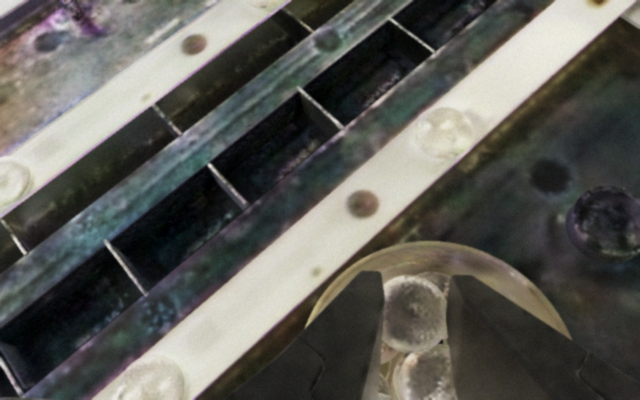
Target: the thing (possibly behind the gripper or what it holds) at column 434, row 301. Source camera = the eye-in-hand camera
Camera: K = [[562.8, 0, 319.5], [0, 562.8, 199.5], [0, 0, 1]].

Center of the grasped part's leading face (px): (409, 313)
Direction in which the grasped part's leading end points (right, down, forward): [0.02, 0.36, 0.93]
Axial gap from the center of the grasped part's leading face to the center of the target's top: 8.5 mm
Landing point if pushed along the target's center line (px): (407, 322)
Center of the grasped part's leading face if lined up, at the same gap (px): (438, 291)
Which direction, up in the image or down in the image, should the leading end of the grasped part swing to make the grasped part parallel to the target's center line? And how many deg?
Down, 4°
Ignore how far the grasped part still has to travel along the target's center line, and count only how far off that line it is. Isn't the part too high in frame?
No
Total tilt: 6°
